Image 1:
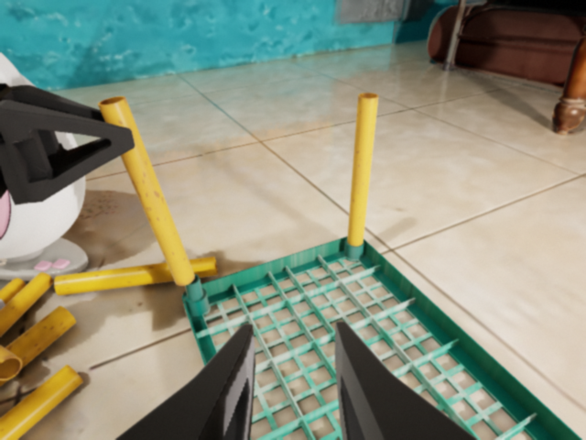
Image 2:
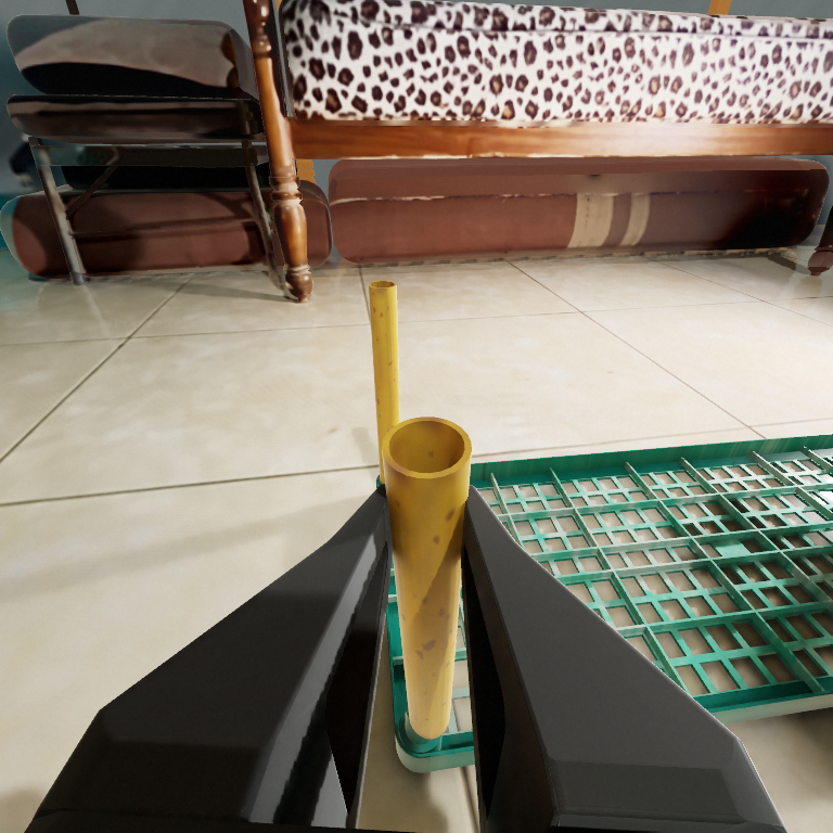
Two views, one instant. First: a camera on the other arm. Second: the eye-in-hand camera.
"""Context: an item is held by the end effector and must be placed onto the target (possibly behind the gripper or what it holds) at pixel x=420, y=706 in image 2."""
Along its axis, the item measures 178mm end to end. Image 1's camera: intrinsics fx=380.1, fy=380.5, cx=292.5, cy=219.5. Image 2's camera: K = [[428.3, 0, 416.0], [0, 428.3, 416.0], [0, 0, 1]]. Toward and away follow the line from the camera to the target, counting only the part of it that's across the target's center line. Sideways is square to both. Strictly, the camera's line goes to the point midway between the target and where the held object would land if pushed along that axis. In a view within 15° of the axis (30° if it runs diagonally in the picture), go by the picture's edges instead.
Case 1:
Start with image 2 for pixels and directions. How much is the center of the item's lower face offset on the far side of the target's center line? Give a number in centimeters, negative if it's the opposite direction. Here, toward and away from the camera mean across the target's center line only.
-0.58

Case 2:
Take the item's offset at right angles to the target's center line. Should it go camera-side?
No.

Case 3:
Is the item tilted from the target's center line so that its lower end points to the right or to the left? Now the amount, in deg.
Right, 1°

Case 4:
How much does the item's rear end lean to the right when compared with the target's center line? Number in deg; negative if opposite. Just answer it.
-1

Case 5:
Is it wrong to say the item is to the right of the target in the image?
No

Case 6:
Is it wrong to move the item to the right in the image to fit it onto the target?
Yes

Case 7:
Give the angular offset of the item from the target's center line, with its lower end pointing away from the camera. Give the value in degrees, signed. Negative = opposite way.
+7
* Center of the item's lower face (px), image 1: (185, 278)
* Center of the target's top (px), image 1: (191, 279)
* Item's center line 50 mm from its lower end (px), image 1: (168, 239)
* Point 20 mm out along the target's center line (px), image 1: (188, 264)
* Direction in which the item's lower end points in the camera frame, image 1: [0.14, 0.81, 0.57]
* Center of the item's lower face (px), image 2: (429, 714)
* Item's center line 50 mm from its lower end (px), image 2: (429, 674)
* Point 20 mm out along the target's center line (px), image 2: (420, 686)
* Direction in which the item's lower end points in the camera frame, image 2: [0.02, 0.77, 0.64]
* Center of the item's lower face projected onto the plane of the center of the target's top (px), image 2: (429, 720)
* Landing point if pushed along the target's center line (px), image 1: (186, 283)
